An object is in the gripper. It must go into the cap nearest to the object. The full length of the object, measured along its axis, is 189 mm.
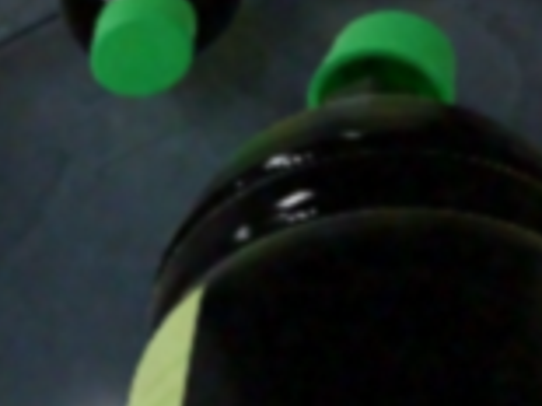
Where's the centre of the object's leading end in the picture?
(374, 126)

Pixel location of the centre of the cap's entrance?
(379, 106)

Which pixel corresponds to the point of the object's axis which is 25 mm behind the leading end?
(379, 187)

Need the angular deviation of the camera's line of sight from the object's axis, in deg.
27.6

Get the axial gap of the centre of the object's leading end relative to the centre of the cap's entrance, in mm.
6.2

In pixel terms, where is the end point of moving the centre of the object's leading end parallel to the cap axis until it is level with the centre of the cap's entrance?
(379, 112)

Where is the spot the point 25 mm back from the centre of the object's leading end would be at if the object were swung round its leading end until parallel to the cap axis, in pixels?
(354, 196)

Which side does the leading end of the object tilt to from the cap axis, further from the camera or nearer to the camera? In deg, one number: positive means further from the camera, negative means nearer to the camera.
7.4

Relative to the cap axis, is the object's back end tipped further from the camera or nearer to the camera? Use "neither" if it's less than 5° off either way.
Nearer

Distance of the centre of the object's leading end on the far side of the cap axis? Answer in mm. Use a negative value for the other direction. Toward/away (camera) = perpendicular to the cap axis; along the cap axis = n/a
1.5

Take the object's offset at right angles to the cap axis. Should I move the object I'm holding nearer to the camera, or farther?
I should move it nearer.

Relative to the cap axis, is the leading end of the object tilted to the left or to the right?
Left
